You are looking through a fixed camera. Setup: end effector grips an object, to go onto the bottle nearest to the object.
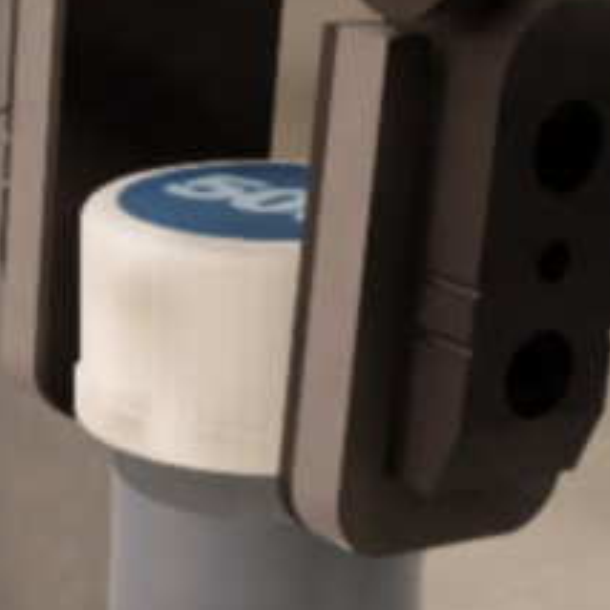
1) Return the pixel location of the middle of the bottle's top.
(267, 453)

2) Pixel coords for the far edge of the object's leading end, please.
(271, 351)

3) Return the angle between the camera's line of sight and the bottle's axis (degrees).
66°

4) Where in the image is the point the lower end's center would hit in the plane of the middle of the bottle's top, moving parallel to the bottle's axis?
(270, 452)

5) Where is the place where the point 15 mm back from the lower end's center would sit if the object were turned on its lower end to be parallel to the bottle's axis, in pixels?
(272, 230)

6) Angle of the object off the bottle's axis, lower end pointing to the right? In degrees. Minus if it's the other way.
-1

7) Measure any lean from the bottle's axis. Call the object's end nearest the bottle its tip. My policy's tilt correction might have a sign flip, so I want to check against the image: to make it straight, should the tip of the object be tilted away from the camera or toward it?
The tip should be tilted away from the camera.

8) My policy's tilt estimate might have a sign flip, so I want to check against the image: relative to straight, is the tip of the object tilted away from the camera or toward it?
The tip is tilted toward the camera.

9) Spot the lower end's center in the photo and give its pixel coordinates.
(271, 409)

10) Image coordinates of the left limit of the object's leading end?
(75, 404)

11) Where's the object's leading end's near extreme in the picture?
(270, 477)

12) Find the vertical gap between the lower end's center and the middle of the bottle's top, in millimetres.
3.7 mm
